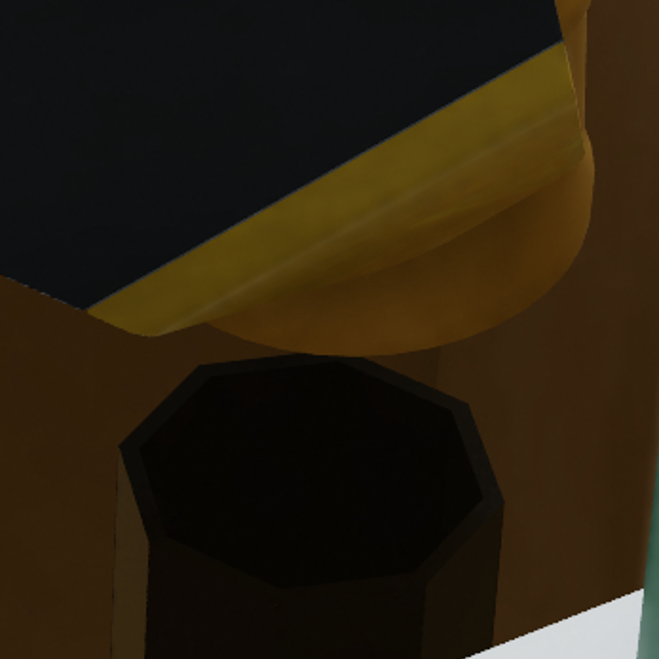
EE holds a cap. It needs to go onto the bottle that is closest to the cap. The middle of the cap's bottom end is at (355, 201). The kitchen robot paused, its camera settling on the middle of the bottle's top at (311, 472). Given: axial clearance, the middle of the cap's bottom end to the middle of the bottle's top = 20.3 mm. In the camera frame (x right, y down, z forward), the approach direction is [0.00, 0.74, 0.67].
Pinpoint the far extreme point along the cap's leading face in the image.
(364, 53)
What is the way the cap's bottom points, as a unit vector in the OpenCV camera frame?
[0.06, 0.74, 0.68]
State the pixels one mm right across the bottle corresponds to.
13.7
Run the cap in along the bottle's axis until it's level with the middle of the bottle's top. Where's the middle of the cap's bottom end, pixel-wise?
(342, 414)
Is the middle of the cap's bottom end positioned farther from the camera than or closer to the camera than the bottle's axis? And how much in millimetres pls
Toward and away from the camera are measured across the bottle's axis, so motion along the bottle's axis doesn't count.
farther, 6.7 mm
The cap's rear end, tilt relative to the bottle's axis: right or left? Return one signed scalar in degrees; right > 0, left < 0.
-3
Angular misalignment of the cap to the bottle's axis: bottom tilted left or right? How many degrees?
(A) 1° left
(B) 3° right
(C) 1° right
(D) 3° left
B
